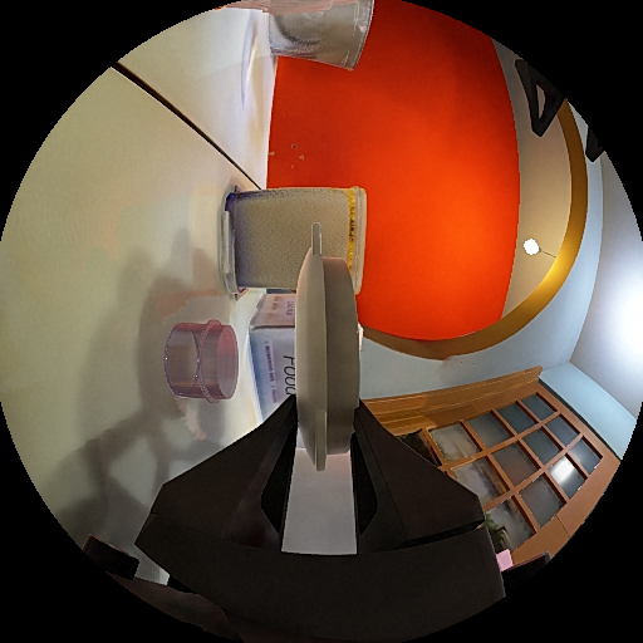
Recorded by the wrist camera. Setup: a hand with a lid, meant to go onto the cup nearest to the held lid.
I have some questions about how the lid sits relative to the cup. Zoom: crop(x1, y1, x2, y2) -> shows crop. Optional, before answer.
crop(130, 290, 410, 570)
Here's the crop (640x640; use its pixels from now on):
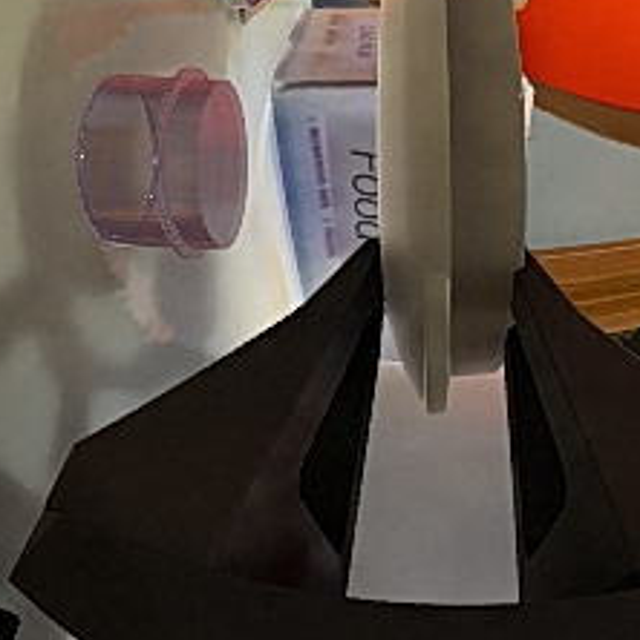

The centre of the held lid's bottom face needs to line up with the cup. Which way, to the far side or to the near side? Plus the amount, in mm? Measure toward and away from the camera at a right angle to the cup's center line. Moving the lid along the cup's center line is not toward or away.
Hard to tell from this view: probably between 35.0 mm to the near side and 24.0 mm to the near side. I'd look again from closer, or from another side.

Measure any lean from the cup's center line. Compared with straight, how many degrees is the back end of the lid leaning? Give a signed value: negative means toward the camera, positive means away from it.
-3°
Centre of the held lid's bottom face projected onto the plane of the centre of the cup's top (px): (254, 151)
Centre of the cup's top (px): (226, 164)
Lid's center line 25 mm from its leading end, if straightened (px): (476, 149)
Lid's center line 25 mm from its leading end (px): (477, 150)
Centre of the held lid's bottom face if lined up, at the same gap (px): (390, 165)
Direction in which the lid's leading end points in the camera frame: [-1.00, 0.01, -0.05]
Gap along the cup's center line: 38.9 mm
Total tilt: 3°
